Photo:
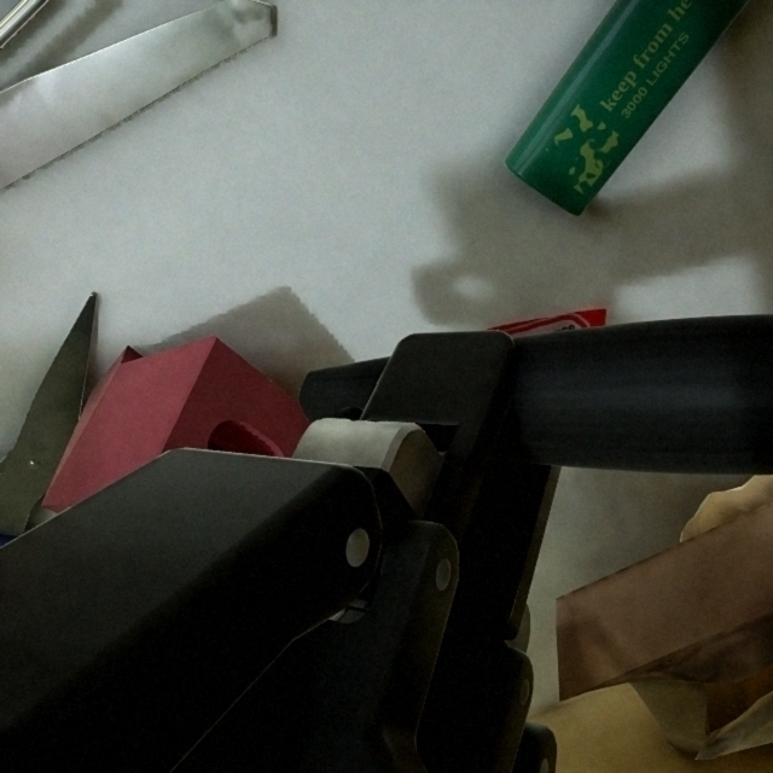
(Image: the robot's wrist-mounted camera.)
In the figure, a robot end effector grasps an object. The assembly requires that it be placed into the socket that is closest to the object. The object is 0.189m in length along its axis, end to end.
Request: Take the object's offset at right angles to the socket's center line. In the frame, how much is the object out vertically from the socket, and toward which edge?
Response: 10.2 mm, toward the top edge
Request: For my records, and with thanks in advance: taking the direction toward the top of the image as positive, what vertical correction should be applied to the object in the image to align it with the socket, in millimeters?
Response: -10.2 mm
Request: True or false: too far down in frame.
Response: False
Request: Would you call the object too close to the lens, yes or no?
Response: Yes
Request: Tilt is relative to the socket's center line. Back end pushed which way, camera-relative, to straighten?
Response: Toward the camera.
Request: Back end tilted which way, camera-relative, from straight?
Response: Away from the camera.
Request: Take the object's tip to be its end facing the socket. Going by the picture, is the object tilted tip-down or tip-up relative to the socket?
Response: tip-up
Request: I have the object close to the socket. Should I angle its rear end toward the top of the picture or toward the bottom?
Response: Top
